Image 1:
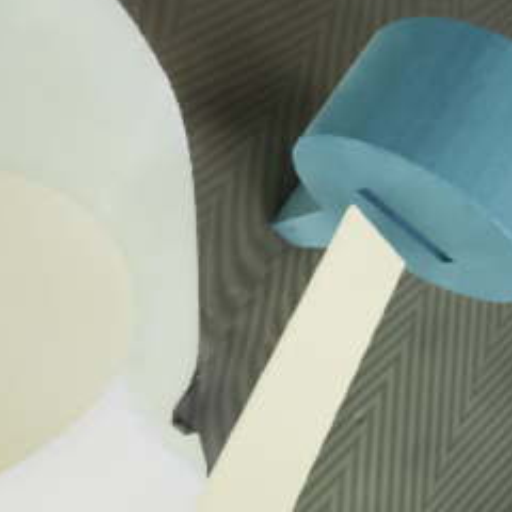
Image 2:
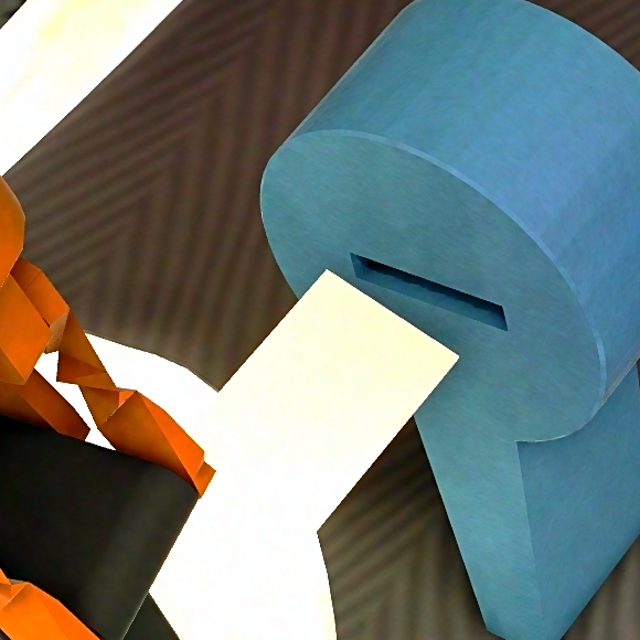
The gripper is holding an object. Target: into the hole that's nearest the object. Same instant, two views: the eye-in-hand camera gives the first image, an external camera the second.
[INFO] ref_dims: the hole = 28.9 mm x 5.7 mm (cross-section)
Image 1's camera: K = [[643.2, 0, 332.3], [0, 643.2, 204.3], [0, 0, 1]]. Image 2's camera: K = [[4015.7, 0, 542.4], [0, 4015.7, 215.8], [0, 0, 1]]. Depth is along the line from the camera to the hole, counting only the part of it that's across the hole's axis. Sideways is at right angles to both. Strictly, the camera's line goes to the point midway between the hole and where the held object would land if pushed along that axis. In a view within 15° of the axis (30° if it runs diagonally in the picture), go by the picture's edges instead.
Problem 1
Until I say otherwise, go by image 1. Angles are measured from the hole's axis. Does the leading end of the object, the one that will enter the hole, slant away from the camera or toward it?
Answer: away

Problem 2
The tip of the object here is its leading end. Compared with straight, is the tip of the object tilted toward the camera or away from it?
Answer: The tip is tilted 4° away from the camera.

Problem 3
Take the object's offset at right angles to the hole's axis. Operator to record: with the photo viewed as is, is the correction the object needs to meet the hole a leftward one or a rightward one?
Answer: Rightward

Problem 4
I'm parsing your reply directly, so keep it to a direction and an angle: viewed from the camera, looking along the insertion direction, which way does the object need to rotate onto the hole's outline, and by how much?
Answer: counterclockwise 24°

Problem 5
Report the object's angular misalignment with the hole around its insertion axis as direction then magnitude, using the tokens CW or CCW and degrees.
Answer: CW 24

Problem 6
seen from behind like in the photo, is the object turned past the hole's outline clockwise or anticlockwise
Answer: clockwise

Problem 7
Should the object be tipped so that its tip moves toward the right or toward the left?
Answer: Its tip should move toward the right.
